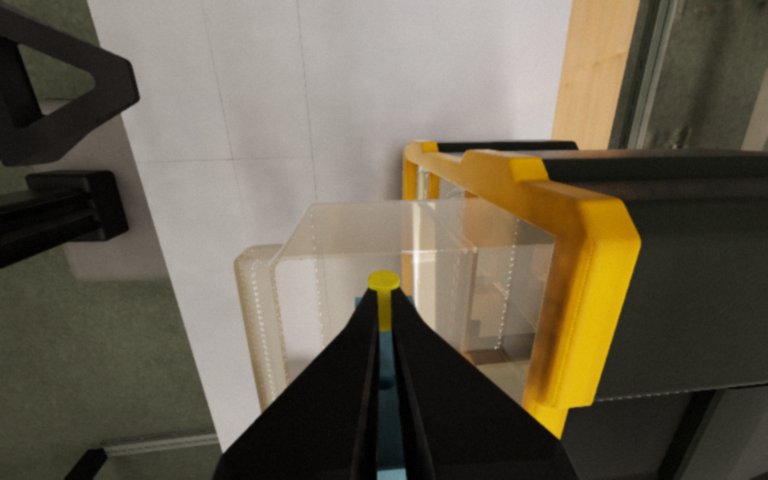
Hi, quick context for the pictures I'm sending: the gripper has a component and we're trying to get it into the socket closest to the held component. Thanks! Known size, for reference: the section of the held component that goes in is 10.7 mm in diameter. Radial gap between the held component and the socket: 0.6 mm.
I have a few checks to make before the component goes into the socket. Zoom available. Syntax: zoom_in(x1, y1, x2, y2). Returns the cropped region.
zoom_in(260, 220, 480, 440)
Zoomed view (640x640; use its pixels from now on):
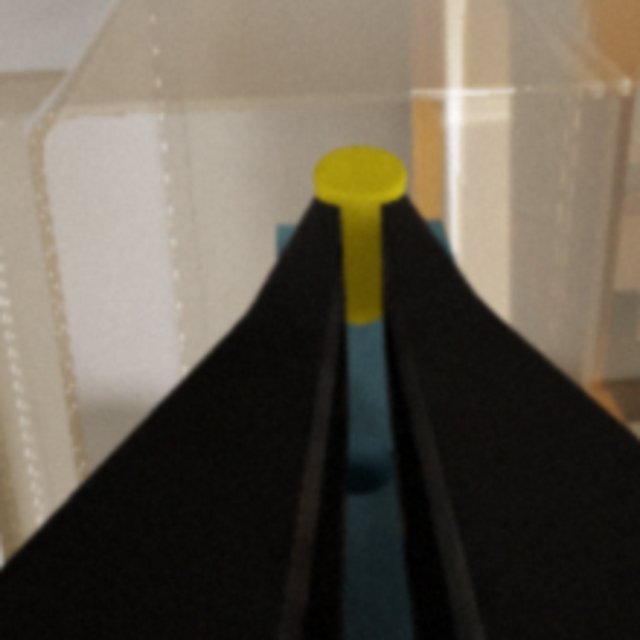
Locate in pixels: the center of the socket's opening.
(355, 462)
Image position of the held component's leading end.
(359, 314)
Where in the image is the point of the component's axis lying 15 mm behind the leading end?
(359, 227)
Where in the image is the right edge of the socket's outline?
(396, 464)
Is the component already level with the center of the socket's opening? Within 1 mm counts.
No
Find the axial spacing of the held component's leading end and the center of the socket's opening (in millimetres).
25.6
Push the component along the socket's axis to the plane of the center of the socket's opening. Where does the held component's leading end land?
(355, 460)
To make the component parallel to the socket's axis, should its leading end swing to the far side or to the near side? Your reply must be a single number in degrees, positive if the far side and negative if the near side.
-8
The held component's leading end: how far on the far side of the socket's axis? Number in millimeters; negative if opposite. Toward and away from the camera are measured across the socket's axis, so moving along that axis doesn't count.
0.5
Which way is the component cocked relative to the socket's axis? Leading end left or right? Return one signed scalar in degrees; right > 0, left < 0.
1
